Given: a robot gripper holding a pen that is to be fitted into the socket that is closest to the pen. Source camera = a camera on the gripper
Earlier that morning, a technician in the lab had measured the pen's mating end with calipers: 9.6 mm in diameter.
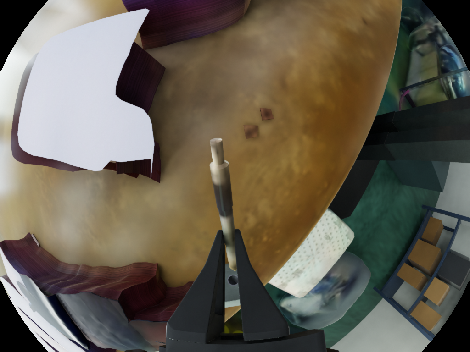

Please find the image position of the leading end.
(235,271)
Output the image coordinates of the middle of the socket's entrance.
(233,280)
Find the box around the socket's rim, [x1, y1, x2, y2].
[228, 275, 238, 284]
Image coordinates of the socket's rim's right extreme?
(238,281)
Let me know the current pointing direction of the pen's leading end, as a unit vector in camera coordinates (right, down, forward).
[0.07, 0.82, 0.57]
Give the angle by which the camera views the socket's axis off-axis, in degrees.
18
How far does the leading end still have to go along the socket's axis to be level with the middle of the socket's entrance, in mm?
Hard to tell from this far: roughly 0 to 15 mm. A closer look would settle it.
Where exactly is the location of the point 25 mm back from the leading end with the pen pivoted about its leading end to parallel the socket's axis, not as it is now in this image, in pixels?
(237,261)
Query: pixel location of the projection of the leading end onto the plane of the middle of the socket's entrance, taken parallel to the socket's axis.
(235,271)
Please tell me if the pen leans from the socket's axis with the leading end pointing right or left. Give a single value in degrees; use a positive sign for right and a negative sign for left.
8
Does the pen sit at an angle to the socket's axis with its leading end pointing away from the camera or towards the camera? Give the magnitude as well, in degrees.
2° towards
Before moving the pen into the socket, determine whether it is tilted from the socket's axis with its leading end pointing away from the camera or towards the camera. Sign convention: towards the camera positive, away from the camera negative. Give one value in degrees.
2
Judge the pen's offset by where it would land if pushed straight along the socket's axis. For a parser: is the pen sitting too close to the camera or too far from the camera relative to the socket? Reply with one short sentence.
It is too far from the camera.
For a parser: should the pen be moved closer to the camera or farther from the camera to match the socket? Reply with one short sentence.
It should be moved closer to the camera.
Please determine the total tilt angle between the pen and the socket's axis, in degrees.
8
